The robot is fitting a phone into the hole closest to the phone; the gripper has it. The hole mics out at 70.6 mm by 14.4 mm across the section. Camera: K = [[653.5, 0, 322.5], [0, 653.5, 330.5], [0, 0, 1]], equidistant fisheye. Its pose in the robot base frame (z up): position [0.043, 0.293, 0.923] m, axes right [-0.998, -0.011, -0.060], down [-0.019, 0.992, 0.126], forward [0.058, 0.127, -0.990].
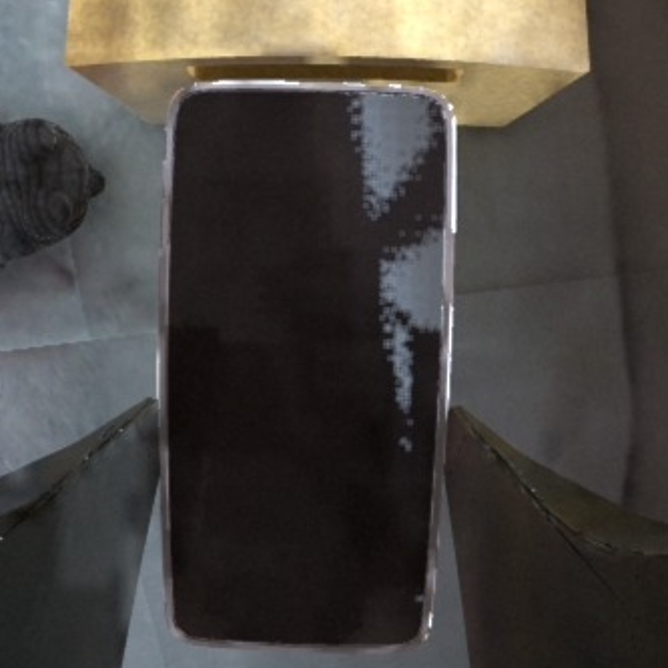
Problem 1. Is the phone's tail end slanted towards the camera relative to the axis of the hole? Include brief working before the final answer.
If it were straight, the phone would be seen about 76° from end-on
It's seen about 72° from end-on
Its tail end leans 76 - 72 = 4° towards the camera, so its leading end points away from the camera
=> Yes
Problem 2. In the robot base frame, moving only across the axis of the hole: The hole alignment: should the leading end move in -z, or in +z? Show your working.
Move right ≈ 3.3 mm, along [-1.00, 0.00, -0.07]
Move away from the camera ≈ 13.8 mm, along [0.07, 0.00, -1.00]
z: 3.3 × -0.07 + 13.8 × -1.0 = -14.0 mm
=> -z
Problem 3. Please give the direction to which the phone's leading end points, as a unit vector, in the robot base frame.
[-0.01, -1.00, -0.07]
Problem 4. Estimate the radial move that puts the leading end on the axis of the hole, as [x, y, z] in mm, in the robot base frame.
[-2.4, 0.0, -14.0]
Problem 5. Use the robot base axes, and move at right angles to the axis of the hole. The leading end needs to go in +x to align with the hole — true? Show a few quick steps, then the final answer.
Move right ≈ 3.3 mm, along [-1.00, 0.00, -0.07]
Move away from the camera ≈ 13.8 mm, along [0.07, 0.00, -1.00]
x: 3.3 × -1.0 + 13.8 × 0.07 = -2.3 mm
=> No
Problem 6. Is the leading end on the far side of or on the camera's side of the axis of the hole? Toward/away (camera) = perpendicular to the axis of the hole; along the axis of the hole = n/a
Camera's side
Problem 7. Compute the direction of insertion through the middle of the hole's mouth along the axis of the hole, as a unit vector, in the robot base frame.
[0.00, -1.00, 0.00]
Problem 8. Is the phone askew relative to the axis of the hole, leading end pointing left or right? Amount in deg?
Right, 1°
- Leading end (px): (311, 87)
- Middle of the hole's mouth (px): (325, 71)
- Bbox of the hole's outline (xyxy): [184, 66, 465, 83]
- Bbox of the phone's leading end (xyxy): [185, 79, 438, 97]
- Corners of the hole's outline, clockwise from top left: (184, 66), (465, 69), (454, 83), (195, 80)
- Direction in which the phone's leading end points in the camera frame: [0.03, -1.00, -0.06]
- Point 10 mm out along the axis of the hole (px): (324, 108)
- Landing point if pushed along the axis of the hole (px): (311, 56)
